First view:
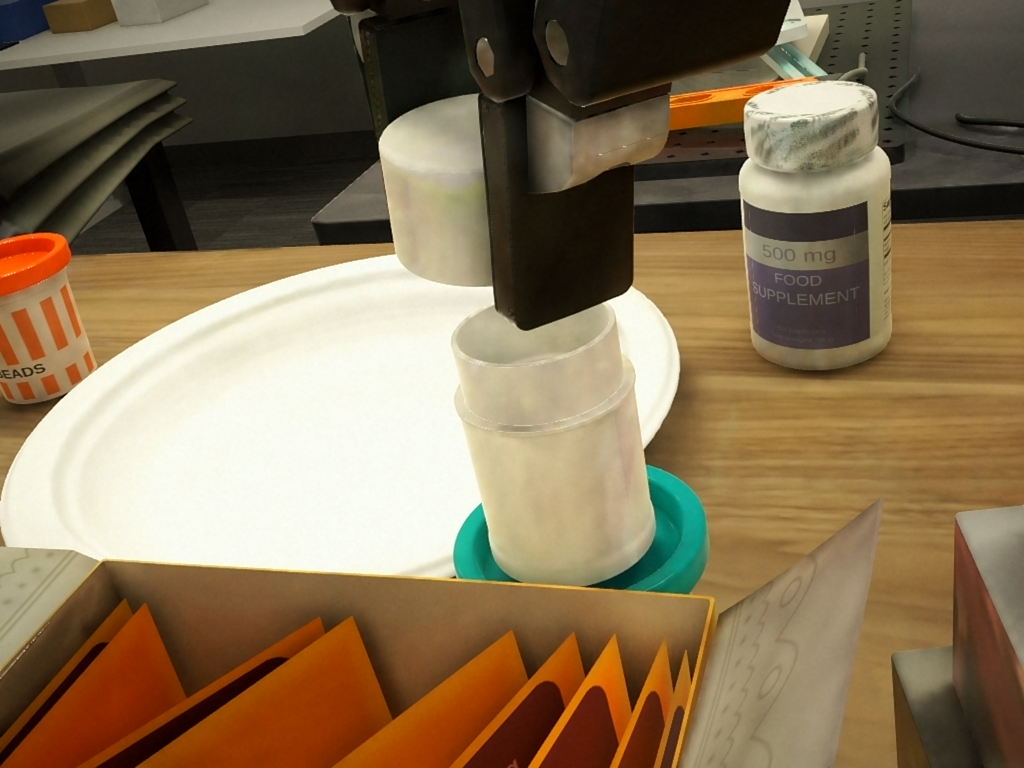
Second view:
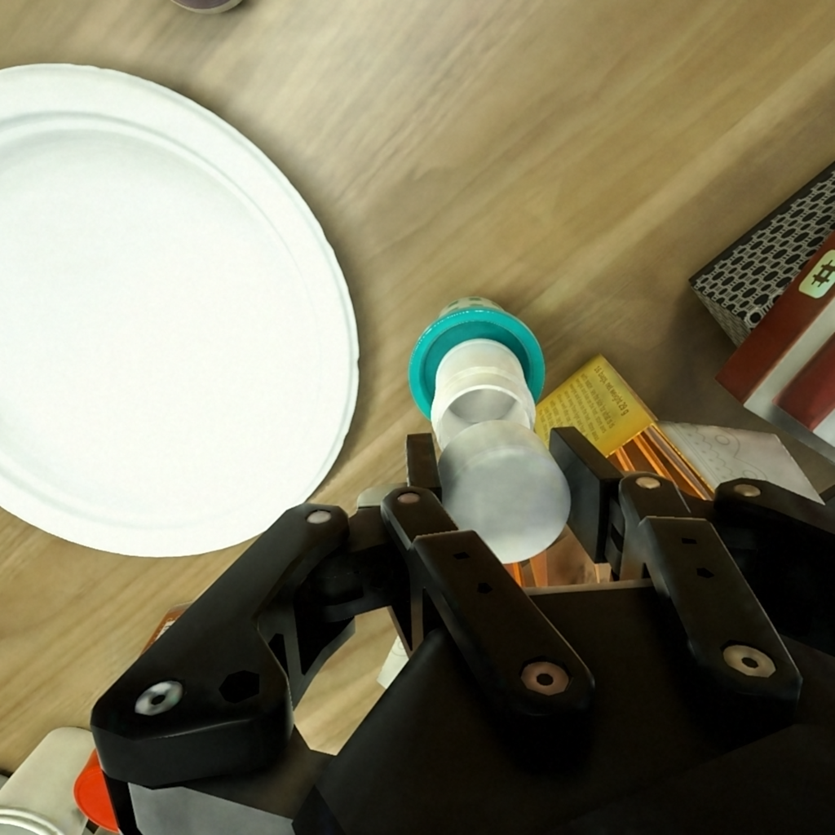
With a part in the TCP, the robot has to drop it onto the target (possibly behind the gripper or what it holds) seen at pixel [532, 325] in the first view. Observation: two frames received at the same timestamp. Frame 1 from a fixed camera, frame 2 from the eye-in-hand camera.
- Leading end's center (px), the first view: (493, 239)
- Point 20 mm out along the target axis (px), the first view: (512, 220)
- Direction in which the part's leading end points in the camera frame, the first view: [0.09, 0.82, 0.57]
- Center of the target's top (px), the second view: (484, 431)
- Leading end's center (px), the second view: (493, 474)
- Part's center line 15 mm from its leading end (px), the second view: (504, 500)
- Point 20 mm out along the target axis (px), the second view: (488, 461)
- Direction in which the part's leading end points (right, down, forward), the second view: [-0.07, -0.35, 0.93]
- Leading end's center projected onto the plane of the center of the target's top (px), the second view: (489, 445)
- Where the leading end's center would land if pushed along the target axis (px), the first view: (512, 337)
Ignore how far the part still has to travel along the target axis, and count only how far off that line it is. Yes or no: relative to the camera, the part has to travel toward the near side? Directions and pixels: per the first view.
No
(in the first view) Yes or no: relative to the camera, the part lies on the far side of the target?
No
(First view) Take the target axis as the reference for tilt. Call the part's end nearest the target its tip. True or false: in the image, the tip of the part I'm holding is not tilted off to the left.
False
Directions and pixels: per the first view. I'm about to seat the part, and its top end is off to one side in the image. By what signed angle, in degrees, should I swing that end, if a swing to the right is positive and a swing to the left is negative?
-5°
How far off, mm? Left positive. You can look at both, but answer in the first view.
3.8 mm
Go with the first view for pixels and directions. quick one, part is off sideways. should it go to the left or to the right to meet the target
to the right
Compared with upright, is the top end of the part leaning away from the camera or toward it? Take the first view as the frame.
toward
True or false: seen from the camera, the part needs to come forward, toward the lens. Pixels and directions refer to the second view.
True
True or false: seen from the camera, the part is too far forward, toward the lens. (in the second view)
False
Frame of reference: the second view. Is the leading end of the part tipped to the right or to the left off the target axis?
Left
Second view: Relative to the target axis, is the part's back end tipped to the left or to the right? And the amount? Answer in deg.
Right, 7°
